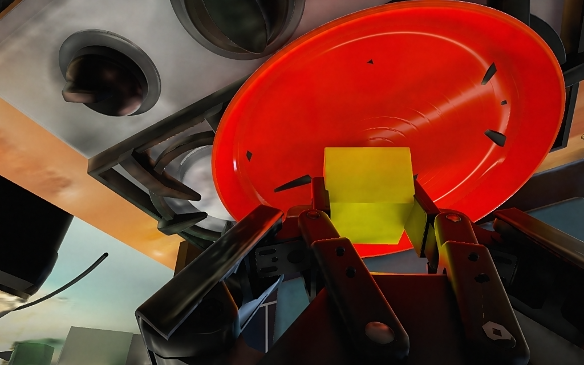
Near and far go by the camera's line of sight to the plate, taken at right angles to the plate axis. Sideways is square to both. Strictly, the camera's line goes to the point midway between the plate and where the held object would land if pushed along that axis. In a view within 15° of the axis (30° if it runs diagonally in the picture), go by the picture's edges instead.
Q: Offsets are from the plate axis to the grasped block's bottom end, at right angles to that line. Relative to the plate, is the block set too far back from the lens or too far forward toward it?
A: Too far forward toward the lens, 14.2 mm.

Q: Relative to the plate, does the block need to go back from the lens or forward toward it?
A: Back from the lens, 14.2 mm.

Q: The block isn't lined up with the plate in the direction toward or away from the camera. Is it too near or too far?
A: Too near

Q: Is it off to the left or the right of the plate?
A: left

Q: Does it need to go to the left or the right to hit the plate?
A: right

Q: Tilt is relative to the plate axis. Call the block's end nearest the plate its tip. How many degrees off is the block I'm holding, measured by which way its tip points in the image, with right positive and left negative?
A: 6°

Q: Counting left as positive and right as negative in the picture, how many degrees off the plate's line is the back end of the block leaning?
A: 6°
